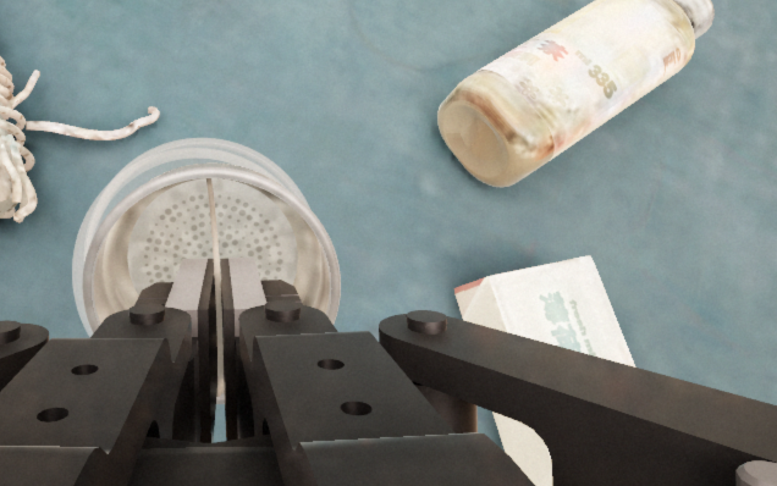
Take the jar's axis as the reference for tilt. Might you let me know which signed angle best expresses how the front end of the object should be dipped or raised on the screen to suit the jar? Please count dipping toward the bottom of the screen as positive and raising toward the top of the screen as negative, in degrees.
+38°
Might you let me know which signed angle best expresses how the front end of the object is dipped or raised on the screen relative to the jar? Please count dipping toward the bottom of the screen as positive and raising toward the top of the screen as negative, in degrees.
-38°
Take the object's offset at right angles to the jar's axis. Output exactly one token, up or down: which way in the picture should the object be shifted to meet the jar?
up
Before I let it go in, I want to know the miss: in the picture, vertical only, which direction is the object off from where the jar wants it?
Down
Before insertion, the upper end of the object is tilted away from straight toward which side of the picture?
Left
